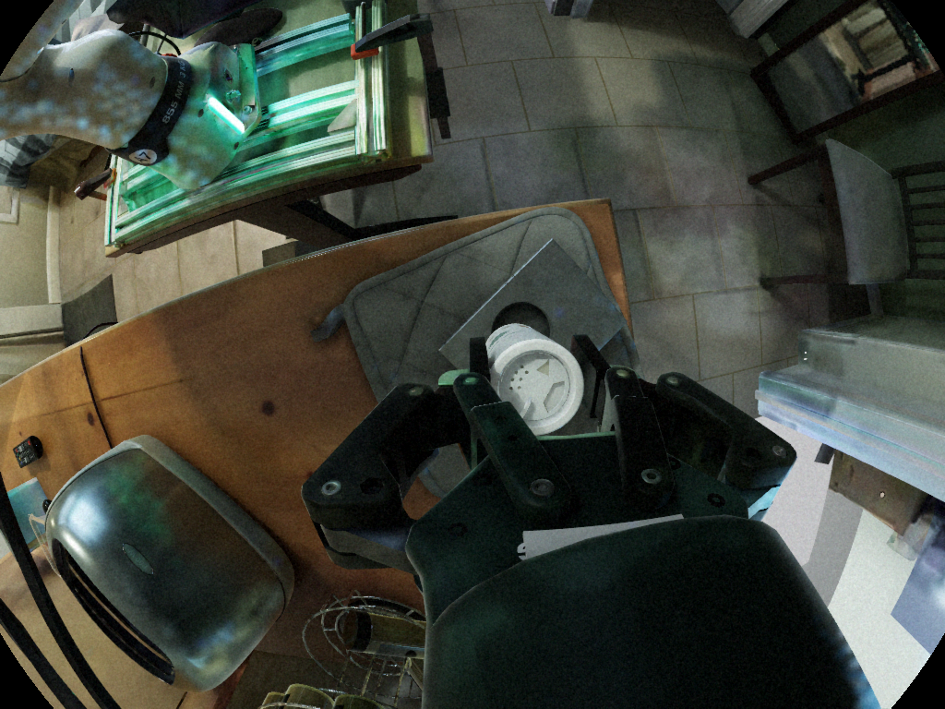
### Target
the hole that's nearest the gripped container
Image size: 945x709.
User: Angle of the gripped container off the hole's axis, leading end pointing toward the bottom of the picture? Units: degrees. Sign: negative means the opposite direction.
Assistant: -1.0

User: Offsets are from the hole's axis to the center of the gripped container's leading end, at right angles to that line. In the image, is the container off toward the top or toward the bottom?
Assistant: Bottom

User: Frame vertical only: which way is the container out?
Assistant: Toward the bottom

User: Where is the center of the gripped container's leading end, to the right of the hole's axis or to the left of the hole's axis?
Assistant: left

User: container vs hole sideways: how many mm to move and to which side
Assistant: 8 mm, right
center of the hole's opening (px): (522, 333)
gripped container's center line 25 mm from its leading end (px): (519, 362)
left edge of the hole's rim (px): (491, 333)
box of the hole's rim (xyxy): [491, 301, 553, 364]
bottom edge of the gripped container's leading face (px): (514, 386)
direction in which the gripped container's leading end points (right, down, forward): [0.01, -0.17, 0.99]
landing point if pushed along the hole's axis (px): (511, 349)
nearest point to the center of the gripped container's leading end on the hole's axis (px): (528, 337)
